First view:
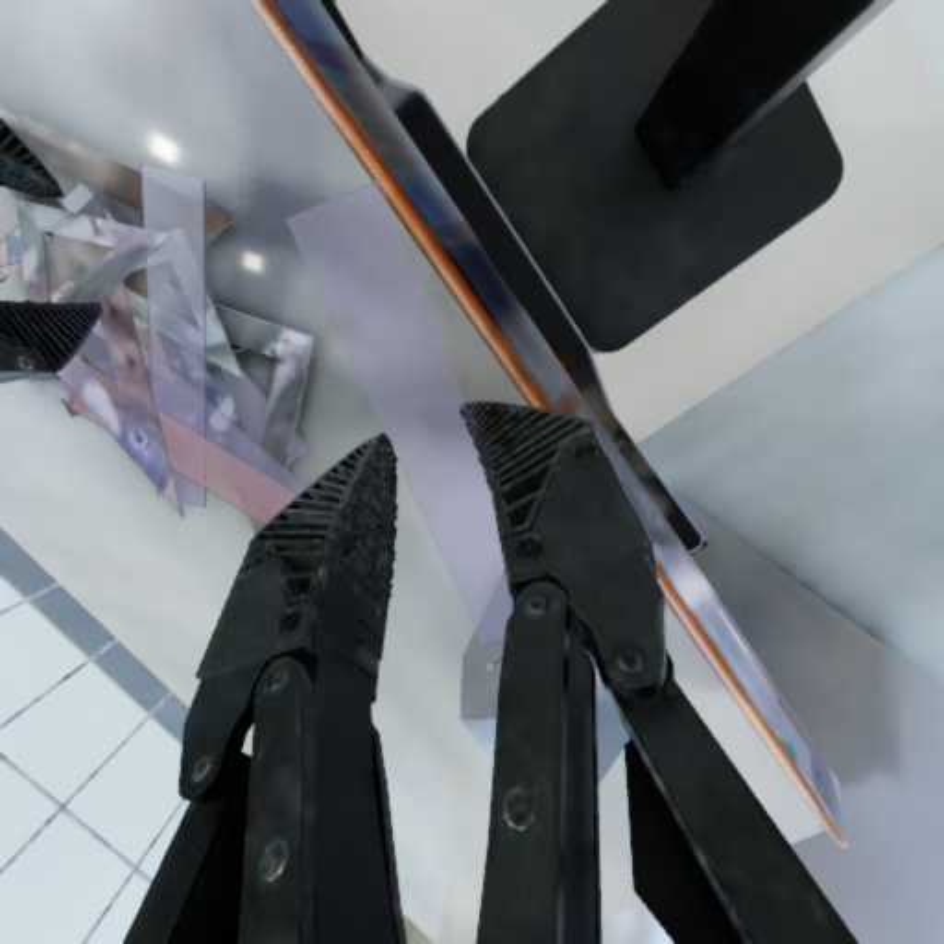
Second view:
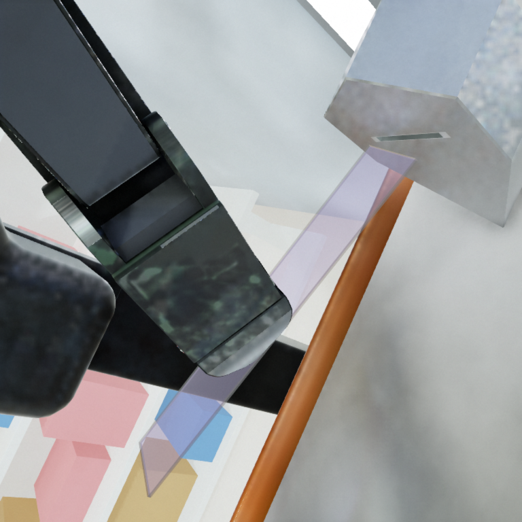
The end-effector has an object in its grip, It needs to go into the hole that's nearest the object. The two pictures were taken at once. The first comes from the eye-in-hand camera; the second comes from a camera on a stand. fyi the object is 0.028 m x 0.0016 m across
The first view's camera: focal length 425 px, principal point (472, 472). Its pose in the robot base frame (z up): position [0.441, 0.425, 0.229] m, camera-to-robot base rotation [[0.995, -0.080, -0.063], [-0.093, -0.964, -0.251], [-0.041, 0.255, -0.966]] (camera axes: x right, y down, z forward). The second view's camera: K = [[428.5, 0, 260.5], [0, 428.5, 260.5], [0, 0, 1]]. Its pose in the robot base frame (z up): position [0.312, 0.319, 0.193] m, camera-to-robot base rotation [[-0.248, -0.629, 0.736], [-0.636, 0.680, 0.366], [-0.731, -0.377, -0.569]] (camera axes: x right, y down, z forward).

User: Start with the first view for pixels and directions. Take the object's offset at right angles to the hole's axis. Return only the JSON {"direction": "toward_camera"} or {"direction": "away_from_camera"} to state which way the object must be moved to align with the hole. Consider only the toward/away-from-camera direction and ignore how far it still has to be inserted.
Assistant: {"direction": "away_from_camera"}

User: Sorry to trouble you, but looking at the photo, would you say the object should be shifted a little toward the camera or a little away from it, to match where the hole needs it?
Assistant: away

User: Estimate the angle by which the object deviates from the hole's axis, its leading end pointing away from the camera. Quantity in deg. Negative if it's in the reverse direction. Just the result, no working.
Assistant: 9

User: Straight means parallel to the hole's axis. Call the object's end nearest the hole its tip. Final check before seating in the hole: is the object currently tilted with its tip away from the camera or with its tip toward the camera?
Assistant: It is tilted with its tip 9° away from the camera.

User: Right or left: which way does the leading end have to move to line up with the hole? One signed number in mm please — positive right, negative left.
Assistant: -1

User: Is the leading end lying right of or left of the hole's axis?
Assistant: right

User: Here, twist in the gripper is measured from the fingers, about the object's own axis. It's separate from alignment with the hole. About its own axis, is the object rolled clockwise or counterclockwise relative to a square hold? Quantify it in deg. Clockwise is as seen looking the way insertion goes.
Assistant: counterclockwise, 6 degrees

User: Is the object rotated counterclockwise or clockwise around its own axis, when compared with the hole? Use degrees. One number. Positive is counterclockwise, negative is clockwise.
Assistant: 1

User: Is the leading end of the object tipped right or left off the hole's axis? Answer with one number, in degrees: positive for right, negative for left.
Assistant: -12

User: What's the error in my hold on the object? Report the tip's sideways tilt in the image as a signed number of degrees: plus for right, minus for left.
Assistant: -12°
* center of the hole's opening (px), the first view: (522, 647)
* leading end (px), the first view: (516, 634)
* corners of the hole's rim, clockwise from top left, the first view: (492, 662), (552, 626), (553, 630), (492, 667)
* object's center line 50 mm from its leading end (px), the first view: (471, 528)
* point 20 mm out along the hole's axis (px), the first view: (494, 610)
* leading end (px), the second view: (391, 152)
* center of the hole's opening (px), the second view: (407, 137)
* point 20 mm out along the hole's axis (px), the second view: (385, 185)
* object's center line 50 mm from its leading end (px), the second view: (308, 258)
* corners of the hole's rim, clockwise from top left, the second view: (375, 137), (438, 132), (443, 137), (380, 141)
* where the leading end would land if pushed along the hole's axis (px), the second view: (399, 134)
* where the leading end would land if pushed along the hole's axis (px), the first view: (527, 647)
